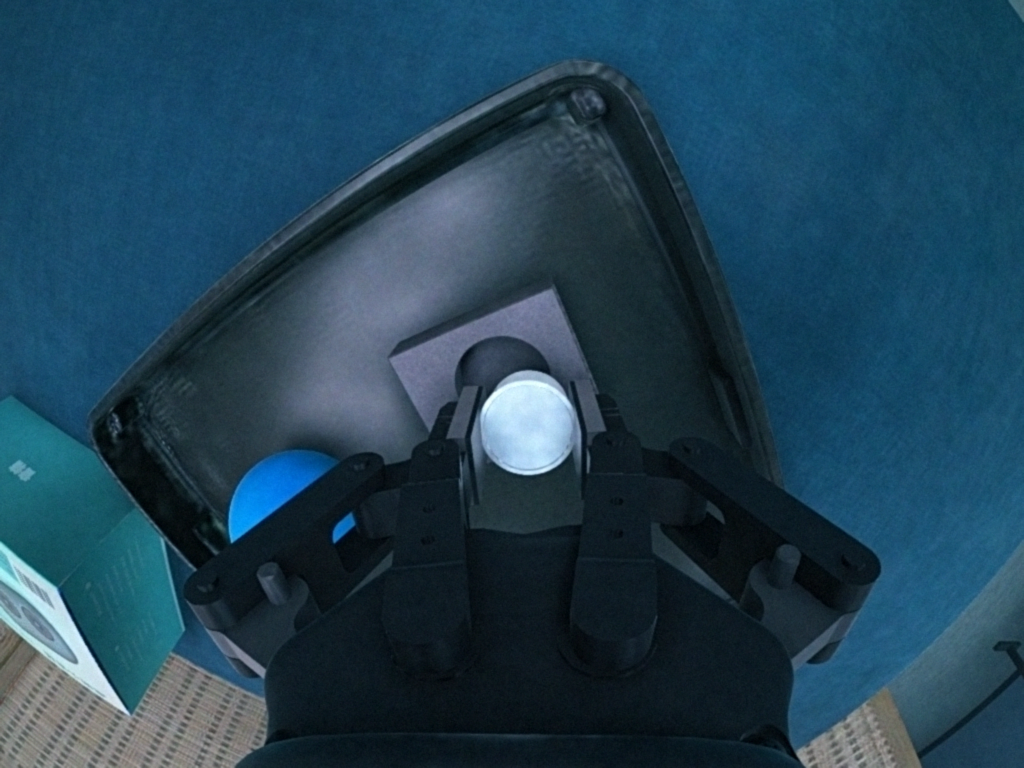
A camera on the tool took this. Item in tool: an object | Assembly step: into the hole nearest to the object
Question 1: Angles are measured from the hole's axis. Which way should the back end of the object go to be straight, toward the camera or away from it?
Away from the camera, by 12°.
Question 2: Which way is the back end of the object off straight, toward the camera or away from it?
Toward the camera, by 12°.
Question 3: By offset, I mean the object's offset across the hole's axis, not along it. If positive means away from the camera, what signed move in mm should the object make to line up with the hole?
-6.9 mm
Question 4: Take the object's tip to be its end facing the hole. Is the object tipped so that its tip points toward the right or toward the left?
Its tip points toward the right.
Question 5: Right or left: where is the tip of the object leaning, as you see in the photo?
right
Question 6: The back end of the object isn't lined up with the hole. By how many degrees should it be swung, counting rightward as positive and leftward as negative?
+2°
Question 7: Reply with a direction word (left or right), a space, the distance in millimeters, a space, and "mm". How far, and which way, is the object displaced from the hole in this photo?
right 9.8 mm
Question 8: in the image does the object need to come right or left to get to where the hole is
left
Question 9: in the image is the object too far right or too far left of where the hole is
too far right
